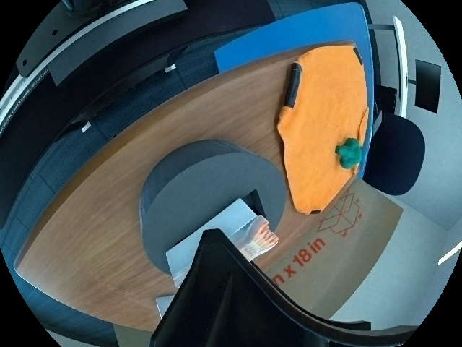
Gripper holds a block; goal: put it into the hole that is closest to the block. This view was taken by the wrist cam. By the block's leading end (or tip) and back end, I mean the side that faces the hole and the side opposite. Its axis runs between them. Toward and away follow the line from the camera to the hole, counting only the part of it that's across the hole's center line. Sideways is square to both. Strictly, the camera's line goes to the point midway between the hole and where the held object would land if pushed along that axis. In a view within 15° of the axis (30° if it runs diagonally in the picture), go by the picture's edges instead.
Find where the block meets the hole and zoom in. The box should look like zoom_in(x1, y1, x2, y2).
zoom_in(110, 107, 350, 347)
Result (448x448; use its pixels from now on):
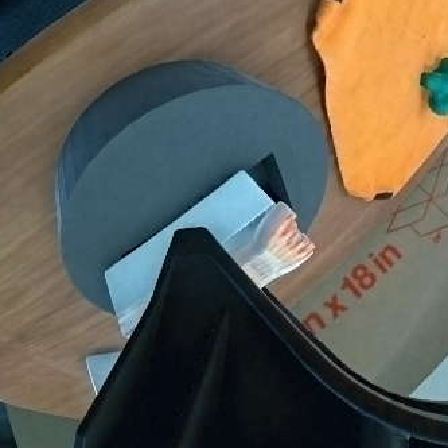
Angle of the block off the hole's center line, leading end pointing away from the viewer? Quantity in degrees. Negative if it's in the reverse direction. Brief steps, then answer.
If it were straight, the block would be seen about 51° from end-on
It's seen about 52° from end-on
Its back end leans 52 - 51 = 1° away from the viewer, so its leading end points toward the viewer
So: -1
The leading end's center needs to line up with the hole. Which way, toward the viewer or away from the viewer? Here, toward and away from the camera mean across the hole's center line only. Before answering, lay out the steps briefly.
Leading end at [193, 244], hole at [217, 233]
Gap along the axis ≈ 1.8 mm
Pushed straight in, it lands at [191, 241]
Its miss has a component of 7.4 px toward the viewer
Scale that way ≈ 1.5 px/mm
Offset = 7.4 / 1.5 = 4.9 mm
So: away
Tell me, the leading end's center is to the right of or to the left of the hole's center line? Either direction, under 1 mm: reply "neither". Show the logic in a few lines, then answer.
Leading end at [193, 244], hole at [217, 233]
Gap along the axis ≈ 1.8 mm
Pushed straight in, it lands at [191, 241]
Its miss has a component of 25.8 px to the left
Scale that way ≈ 2.37 px/mm
Offset = 25.8 / 2.37 = 10.9 mm
So: left
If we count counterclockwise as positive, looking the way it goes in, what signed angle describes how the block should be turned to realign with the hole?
-5°
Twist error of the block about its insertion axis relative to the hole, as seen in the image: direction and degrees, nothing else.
counterclockwise 5°
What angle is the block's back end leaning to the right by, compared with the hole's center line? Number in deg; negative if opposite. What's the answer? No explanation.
-1
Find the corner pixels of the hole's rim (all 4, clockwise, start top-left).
[119, 256], [273, 151], [292, 210], [170, 297]
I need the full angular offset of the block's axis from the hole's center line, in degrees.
2
